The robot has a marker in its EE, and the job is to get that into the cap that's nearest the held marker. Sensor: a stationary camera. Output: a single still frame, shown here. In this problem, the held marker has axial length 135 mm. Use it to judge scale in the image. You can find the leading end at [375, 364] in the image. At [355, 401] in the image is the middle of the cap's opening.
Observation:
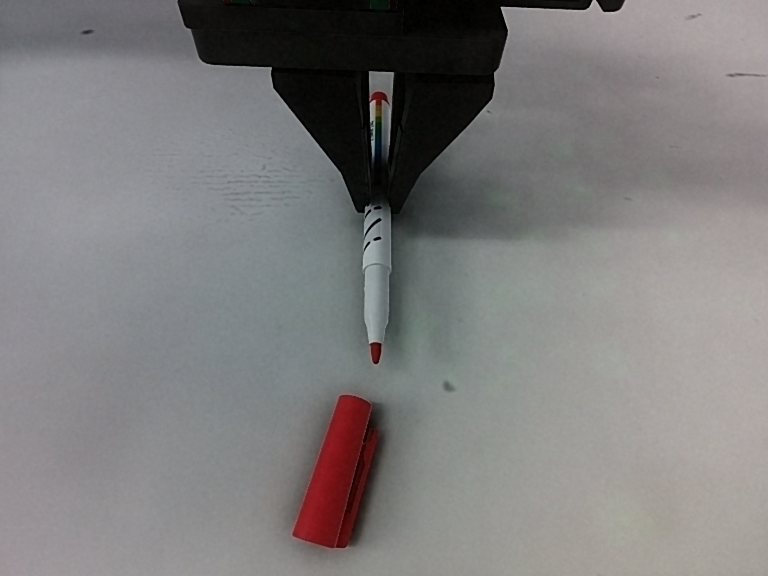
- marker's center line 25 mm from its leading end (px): [376, 295]
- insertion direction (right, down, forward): [-0.25, 0.82, -0.51]
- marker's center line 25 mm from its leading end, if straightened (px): [395, 297]
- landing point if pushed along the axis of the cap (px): [366, 396]

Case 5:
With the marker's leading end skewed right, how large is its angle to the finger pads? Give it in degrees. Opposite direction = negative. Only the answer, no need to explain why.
0

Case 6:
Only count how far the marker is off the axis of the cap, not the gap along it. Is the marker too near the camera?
Yes

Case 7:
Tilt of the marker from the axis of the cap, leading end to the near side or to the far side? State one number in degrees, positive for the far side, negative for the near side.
-2

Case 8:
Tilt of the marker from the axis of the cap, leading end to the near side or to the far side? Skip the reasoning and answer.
near side

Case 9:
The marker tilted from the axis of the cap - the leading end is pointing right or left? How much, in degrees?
14° right

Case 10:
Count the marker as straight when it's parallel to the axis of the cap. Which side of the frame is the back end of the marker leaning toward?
Left
